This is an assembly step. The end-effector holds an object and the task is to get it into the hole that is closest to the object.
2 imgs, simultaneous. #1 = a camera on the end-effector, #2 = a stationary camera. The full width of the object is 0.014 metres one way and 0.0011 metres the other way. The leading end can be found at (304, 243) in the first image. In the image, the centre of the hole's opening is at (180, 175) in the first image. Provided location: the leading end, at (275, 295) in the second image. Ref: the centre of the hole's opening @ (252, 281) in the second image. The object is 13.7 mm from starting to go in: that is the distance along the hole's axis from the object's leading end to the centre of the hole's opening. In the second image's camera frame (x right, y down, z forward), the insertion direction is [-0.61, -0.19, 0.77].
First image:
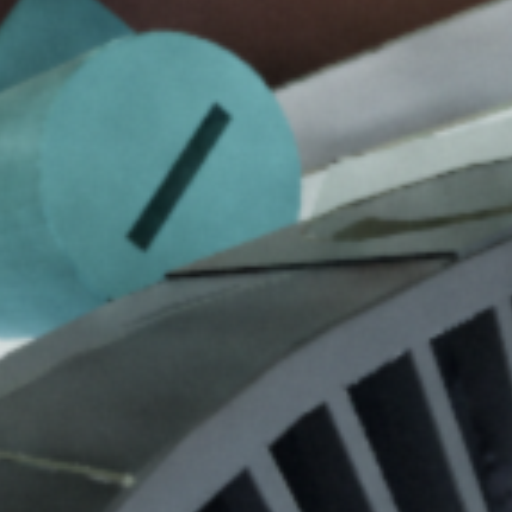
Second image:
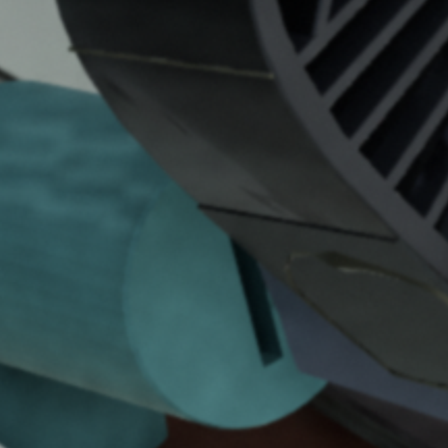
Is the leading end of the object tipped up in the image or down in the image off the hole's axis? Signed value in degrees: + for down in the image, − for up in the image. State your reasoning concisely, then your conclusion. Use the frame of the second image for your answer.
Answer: Leading end at (275, 295)
10 mm back along its center line: (350, 318)
If it were straight, that would be at (349, 315)
The difference has a component of 3.7 px down in the image
At about 12.65 px/mm, that's 3.7 / 12.65 = 0.3 mm
Its rear end leans asin(0.3 / 10) = 2° that way, so its leading end points up in the image
Answer: -2

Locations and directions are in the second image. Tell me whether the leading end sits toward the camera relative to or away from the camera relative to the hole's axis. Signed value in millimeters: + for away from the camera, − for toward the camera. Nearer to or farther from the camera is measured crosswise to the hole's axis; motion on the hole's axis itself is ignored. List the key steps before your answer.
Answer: The second image: leading end at (275, 295), hole at (252, 281)
The first image: leading end at (304, 243), hole at (180, 175)
Let g be the gap along the axis, d the offset away from the second image's camera, and s the offset downward in the second image
s ≈ 0.6 mm
In the second image it looks 2.1 mm out along the axis: 0.6 g + 0.8 d = 2.1
In the first image it looks 7.6 mm across the axis (down is positive): -1.0 d - 0.05 s = 7.6
Solving: g = 13.7 mm, d = -7.6 mm
Answer: -7.6

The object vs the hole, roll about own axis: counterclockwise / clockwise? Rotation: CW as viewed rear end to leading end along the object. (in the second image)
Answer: counterclockwise
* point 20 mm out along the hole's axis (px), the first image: (315, 139)
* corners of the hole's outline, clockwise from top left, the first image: (215, 101), (232, 117), (144, 253), (125, 237)
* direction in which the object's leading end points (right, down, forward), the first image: [-0.61, 0.17, 0.78]
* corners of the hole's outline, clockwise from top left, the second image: (220, 204), (241, 194), (283, 357), (263, 367)
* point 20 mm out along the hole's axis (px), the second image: (396, 319)
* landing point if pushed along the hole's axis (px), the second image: (179, 270)
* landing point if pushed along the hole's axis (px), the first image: (214, 257)
